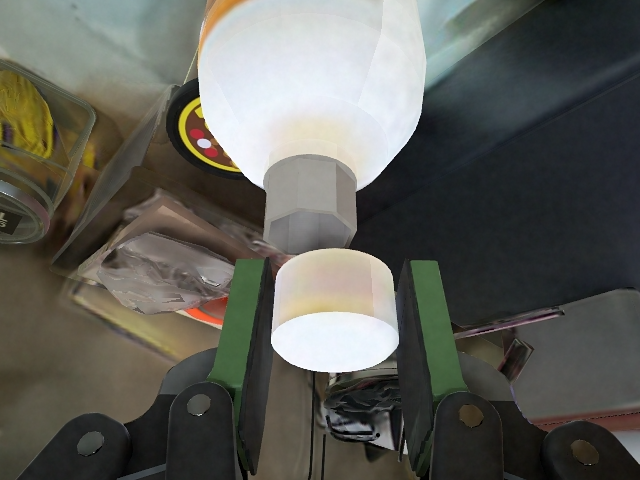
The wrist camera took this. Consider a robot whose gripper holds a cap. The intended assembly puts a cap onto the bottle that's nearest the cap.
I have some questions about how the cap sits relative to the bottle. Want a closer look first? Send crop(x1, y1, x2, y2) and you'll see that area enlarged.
crop(220, 140, 470, 390)
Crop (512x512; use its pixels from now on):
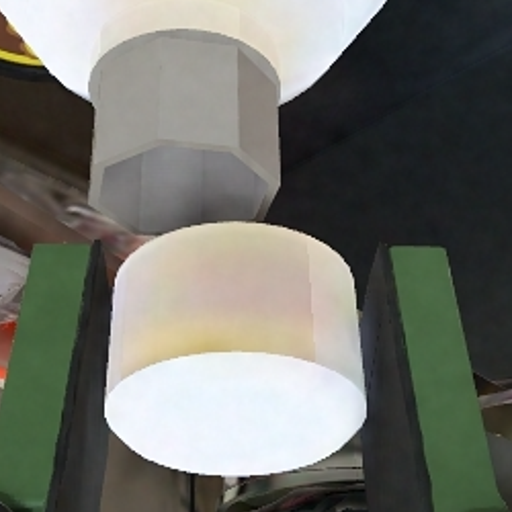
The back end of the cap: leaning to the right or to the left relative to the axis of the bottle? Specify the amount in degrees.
0°
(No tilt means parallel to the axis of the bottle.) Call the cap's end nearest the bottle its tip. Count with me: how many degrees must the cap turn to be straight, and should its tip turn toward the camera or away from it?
6 degrees, toward the camera.
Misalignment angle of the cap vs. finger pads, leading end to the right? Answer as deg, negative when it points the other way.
-1
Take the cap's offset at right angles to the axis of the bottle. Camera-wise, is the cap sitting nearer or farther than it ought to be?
farther
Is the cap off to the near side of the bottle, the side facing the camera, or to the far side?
far
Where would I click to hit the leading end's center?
(233, 292)
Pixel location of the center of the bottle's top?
(182, 194)
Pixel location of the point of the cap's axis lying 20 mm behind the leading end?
(235, 427)
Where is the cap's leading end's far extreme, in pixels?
(230, 351)
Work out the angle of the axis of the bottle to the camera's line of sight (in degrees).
58°
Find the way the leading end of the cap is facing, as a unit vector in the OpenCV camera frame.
[0.01, -0.79, 0.61]
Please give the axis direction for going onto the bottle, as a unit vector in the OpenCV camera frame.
[0.01, -0.85, 0.52]
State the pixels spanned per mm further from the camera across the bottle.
3.8
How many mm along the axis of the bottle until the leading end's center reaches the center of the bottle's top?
12.4 mm
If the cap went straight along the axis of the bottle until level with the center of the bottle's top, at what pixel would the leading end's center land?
(233, 215)
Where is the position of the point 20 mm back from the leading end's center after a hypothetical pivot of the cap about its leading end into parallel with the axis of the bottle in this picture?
(234, 434)
